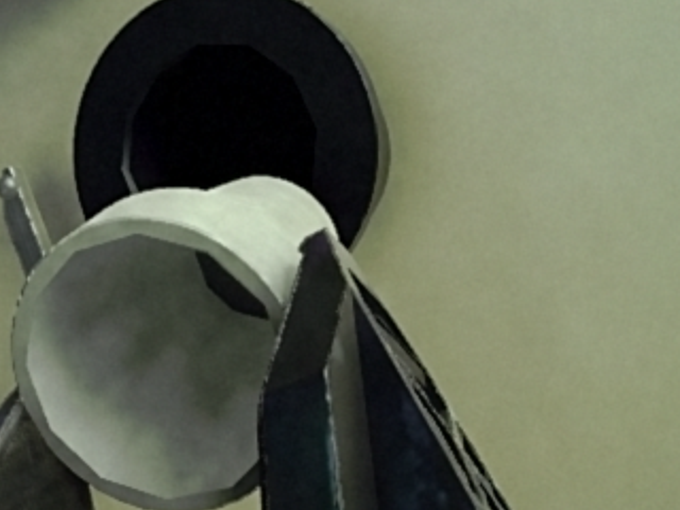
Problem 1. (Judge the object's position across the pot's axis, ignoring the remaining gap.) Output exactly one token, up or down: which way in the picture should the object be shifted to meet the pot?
up
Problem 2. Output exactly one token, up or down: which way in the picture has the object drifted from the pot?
down
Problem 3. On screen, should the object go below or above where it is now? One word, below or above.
above
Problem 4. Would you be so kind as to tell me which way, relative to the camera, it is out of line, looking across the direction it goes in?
Toward the camera
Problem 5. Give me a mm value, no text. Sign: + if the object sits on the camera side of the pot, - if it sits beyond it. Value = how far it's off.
13.9
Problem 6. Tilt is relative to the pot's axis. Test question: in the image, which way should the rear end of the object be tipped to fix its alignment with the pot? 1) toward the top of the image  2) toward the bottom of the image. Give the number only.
1
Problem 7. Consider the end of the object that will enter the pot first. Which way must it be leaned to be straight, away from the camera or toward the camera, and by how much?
Toward the camera, 8°
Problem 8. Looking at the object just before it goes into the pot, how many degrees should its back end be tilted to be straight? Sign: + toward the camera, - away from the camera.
-8°
